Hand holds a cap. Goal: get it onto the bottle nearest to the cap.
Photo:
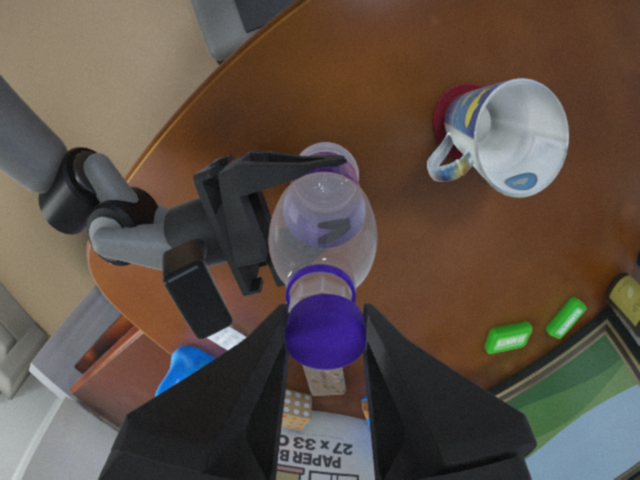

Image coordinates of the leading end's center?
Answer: [325, 324]
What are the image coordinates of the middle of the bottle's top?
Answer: [320, 314]
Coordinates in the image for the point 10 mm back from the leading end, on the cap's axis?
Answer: [325, 342]
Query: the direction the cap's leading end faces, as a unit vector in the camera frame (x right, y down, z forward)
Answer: [0.01, -0.43, 0.90]
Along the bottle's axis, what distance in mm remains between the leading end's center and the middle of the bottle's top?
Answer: 3 mm
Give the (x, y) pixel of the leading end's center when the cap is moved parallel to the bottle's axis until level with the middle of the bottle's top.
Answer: [325, 319]
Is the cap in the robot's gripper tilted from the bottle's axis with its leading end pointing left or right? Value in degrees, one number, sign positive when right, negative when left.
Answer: -1
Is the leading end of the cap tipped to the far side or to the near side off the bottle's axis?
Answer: far side
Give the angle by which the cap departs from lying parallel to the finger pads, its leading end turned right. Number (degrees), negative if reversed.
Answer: 0
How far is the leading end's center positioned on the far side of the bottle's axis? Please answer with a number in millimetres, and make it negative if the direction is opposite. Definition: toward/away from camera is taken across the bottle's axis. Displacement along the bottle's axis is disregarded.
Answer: 3
